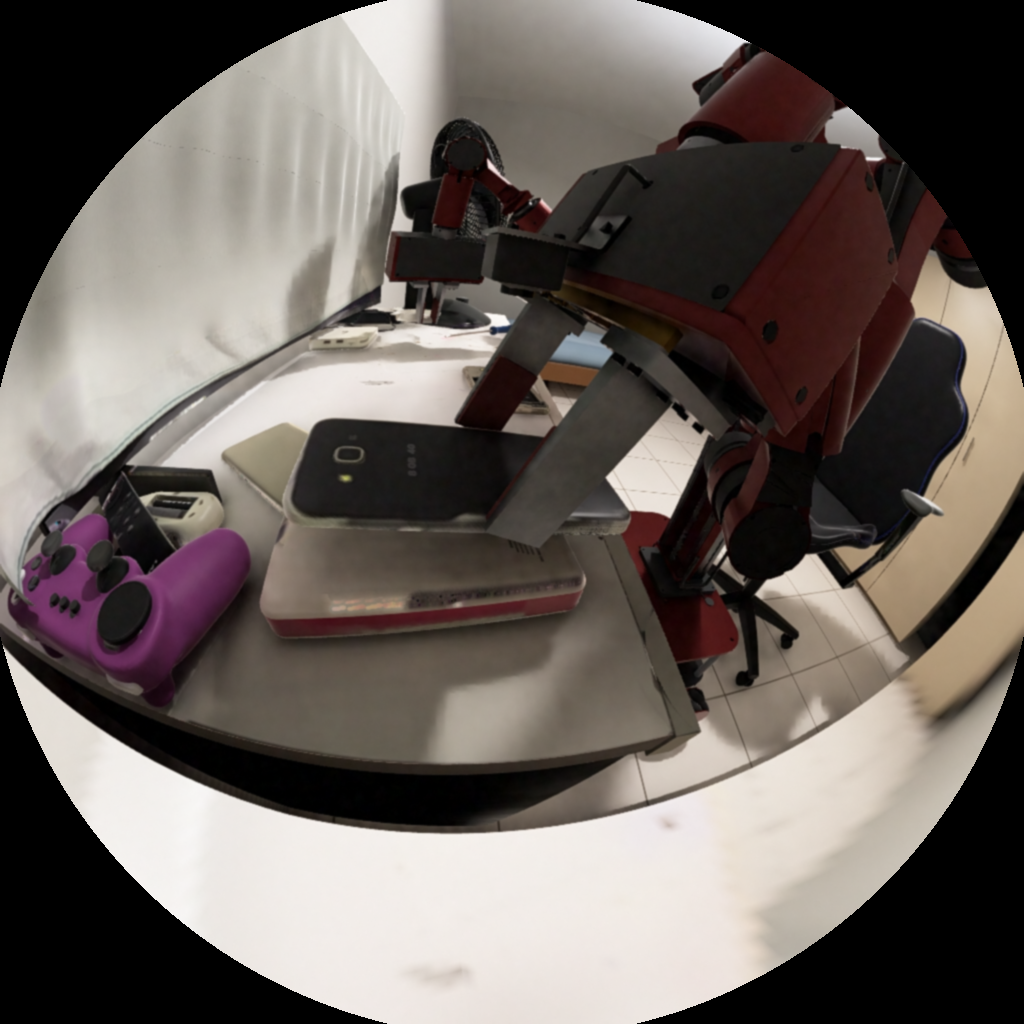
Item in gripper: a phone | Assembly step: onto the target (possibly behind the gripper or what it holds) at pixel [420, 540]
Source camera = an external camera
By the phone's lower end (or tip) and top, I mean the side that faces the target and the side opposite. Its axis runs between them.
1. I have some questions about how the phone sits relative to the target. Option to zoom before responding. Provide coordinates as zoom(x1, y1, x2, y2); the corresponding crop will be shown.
zoom(120, 210, 740, 830)
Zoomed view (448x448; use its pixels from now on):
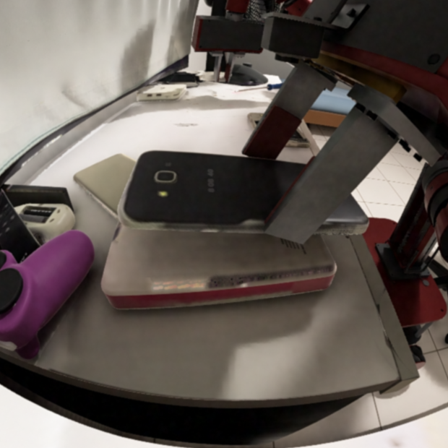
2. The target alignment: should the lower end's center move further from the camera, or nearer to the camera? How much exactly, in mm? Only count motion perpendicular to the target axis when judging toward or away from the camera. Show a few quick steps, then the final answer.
Lower end at (247, 193), target at (216, 238)
Gap along the axis ≈ 32.0 mm
Pushed straight on, it lands at (244, 232)
Its miss has a component of 6.6 px further from the camera
Scale that way ≈ 1.0 px/mm
Offset = 6.6 / 1.0 = 6.6 mm
=> 6.6 mm nearer
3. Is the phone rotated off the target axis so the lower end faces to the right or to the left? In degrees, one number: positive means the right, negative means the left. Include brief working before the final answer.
Lower end at (247, 193)
10 mm back along its center line: (250, 180)
If it were straight, that would be at (249, 179)
The difference has a component of 1.8 px to the right
At about 1.68 px/mm, that's 1.8 / 1.68 = 1.1 mm
Its top leans asin(1.1 / 10) = 6° that way, so its lower end points to the left
=> -6
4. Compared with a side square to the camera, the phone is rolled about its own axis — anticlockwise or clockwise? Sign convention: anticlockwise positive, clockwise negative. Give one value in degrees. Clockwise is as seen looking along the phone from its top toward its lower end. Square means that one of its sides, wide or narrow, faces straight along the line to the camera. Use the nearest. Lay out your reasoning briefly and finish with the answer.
Across its lower end, its midline runs from (129, 187) to (347, 201)
Square to the camera, that would run from (139, 171) to (355, 218)
So it's rolled about 15° anticlockwise
=> 15
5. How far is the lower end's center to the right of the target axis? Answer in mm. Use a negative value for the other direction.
18.9
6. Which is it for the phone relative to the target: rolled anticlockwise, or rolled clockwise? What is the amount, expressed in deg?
1° clockwise
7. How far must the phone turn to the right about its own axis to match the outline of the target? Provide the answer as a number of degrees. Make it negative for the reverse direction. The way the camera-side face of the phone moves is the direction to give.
1
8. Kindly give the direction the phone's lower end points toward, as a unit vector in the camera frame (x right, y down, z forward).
[-0.25, 0.76, 0.59]
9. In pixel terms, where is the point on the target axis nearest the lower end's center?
(216, 198)
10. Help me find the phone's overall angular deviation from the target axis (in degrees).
6
